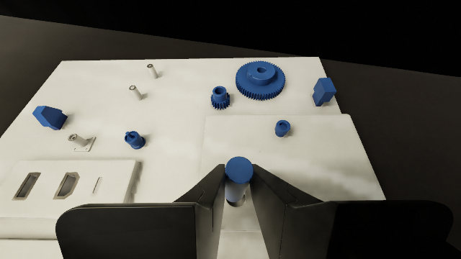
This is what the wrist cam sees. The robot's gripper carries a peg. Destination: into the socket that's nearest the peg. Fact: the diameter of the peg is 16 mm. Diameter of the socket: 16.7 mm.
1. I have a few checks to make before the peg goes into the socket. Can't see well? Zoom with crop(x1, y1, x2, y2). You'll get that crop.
crop(180, 140, 280, 240)
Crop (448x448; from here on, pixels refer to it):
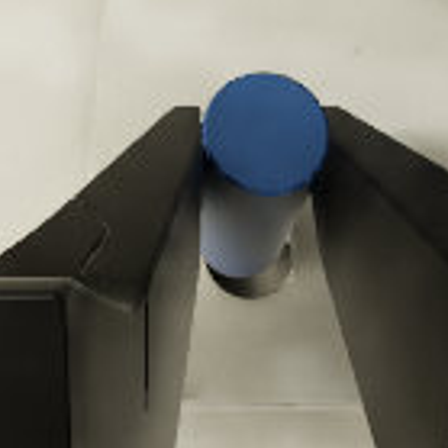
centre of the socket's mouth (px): (249, 247)
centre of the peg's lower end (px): (239, 230)
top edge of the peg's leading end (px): (238, 185)
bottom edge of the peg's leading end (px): (240, 278)
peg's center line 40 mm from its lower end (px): (260, 154)
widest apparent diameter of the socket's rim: 98 px
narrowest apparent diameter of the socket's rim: 92 px
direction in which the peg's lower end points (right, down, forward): [-0.05, 0.56, 0.83]
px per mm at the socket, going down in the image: 5.8
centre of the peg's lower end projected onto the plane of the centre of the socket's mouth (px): (239, 235)
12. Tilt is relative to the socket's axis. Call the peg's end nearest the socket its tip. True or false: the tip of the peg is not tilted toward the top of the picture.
True
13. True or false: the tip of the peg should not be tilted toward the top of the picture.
False
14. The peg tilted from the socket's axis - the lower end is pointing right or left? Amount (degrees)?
left, 5°
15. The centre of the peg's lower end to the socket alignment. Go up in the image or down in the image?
down
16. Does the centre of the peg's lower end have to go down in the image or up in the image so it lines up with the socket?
down
